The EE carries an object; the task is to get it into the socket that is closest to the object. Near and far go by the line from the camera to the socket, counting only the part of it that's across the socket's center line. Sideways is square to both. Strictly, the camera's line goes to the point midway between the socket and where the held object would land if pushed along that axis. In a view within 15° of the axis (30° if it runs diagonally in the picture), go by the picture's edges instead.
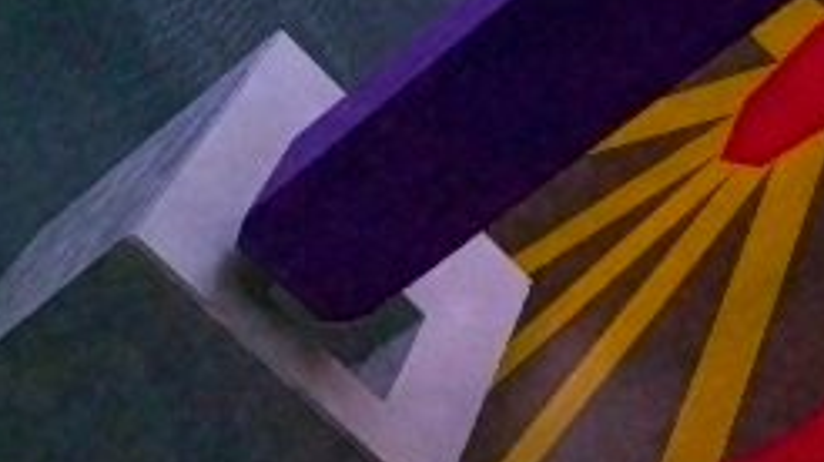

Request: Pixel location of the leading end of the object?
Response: (295, 254)
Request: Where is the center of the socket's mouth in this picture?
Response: (350, 305)
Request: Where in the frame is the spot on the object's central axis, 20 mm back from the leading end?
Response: (462, 121)
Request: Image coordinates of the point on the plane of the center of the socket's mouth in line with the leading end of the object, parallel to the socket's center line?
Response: (271, 272)
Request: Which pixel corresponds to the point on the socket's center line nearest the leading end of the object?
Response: (373, 288)
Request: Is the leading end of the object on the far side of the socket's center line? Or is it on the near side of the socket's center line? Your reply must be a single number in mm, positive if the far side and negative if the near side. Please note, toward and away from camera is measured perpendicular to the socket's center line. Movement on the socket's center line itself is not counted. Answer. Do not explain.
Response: -5.6
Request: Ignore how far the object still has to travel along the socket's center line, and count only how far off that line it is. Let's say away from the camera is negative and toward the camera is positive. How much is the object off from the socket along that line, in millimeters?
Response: +5.6 mm
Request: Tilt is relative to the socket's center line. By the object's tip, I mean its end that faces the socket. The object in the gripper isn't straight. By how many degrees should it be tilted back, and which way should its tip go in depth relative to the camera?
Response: 2°, tip toward the camera
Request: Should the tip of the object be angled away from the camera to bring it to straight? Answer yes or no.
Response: no
